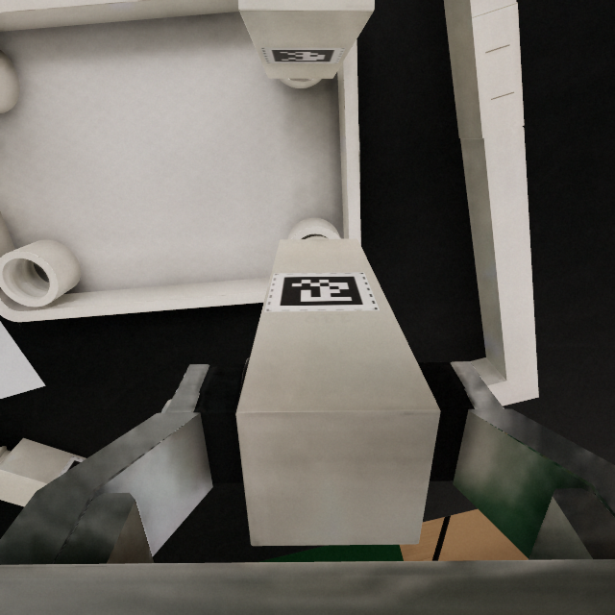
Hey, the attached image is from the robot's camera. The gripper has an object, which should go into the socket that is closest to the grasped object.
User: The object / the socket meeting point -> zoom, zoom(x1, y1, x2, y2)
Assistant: zoom(210, 160, 410, 360)
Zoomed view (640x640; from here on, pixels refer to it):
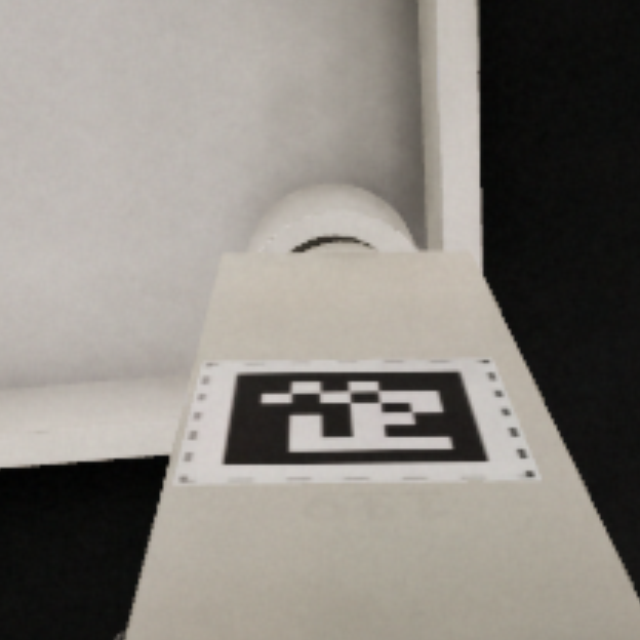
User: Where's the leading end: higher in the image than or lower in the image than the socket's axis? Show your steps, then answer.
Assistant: Leading end at [341, 309], socket at [335, 306]
Gap along the axis ≈ 32.7 mm
Pushed straight in, it lands at [331, 254]
Its miss has a component of 51.2 px up in the image
Scale that way ≈ 5.77 px/mm
Offset = 51.2 / 5.77 = 8.9 mm
Answer: Higher
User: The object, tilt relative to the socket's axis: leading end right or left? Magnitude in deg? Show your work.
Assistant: Leading end at [341, 309]
50 mm back along its center line: [353, 447]
If it were straight, that would be at [365, 440]
The difference has a component of 12.4 px left
At about 9.39 px/mm, that's 12.4 / 9.39 = 1.3 mm
Its rear end leans asin(1.3 / 50) = 1° that way, so its leading end points right
Answer: Right, 1°
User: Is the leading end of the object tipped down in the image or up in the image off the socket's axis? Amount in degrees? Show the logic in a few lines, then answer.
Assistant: Leading end at [341, 309]
50 mm back along its center line: [353, 447]
If it were straight, that would be at [365, 440]
The difference has a component of 7.1 px down in the image
At about 8.7 px/mm, that's 7.1 / 8.7 = 0.8 mm
Its rear end leans asin(0.8 / 50) = 1° that way, so its leading end points up in the image
Answer: Up, 1°
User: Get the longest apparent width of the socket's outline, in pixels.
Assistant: 142 px
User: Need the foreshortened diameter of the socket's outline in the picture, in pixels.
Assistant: 136 px
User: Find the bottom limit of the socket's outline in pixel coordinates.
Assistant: [334, 373]
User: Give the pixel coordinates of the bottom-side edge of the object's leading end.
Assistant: [340, 375]
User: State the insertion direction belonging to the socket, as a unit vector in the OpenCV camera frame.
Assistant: [-0.03, -0.40, 0.92]
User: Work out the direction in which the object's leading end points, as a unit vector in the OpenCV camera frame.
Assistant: [0.00, -0.41, 0.91]
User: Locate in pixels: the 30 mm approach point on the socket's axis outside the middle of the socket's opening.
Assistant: [344, 361]
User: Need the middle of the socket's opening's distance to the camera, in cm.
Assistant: 21.1 cm
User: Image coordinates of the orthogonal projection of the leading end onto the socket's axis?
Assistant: [345, 367]
